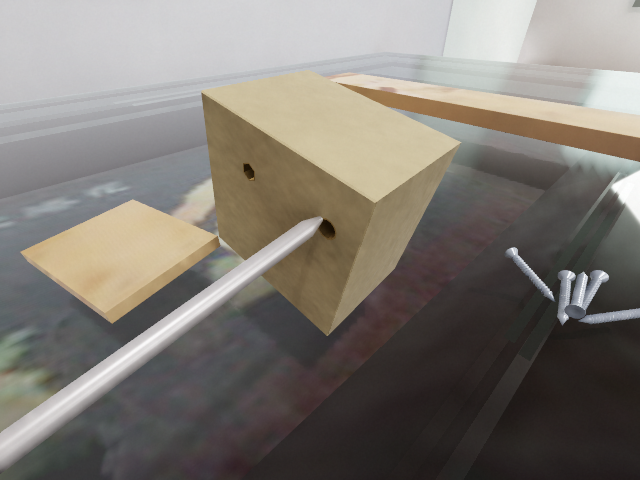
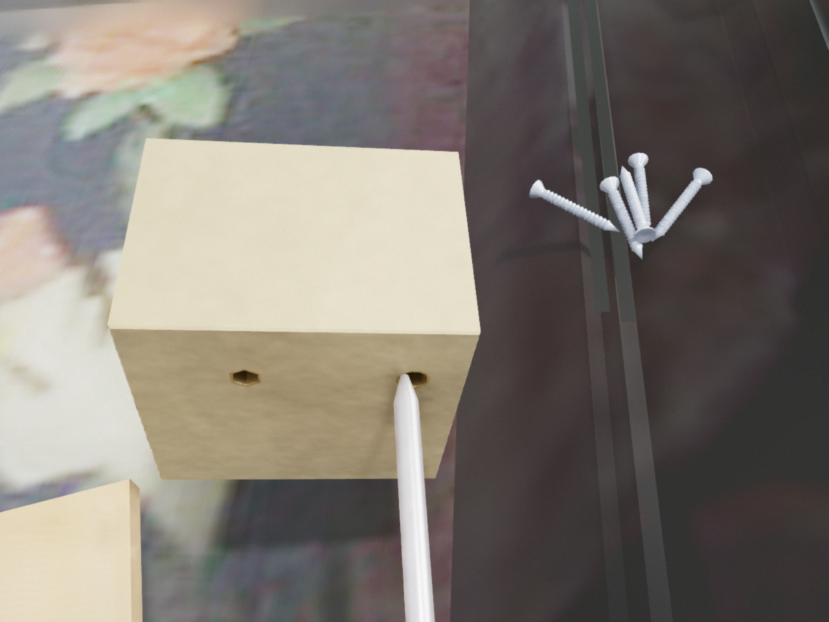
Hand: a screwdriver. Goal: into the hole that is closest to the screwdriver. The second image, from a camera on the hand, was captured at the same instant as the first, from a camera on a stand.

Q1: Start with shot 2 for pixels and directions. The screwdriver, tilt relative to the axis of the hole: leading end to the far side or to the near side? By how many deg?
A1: 4° to the near side

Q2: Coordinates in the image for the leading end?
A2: (404, 376)

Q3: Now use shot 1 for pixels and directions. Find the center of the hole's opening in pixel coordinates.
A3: (326, 229)

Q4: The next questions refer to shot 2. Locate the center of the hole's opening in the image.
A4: (413, 379)

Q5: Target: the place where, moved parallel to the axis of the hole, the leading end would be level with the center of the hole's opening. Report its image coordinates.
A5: (404, 372)

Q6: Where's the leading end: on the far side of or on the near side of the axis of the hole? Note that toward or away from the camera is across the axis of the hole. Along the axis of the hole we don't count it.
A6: Near side

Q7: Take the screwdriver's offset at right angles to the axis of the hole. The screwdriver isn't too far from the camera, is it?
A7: No, it isn't.

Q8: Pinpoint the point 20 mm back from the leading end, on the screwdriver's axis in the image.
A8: (409, 466)

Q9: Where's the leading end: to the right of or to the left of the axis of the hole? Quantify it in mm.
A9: 1.8 mm left

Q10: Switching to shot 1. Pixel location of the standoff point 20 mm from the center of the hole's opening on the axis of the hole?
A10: (275, 264)

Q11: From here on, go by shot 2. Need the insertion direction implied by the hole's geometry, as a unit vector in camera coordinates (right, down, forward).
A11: [-0.05, -0.81, 0.58]

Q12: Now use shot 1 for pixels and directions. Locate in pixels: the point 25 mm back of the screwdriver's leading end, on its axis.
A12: (252, 268)

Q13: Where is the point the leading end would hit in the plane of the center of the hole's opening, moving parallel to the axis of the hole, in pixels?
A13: (322, 217)

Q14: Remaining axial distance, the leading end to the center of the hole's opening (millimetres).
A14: 0.9 mm

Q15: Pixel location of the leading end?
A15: (320, 218)

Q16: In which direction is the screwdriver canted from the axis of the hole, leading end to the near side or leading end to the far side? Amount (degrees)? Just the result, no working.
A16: 3° to the near side
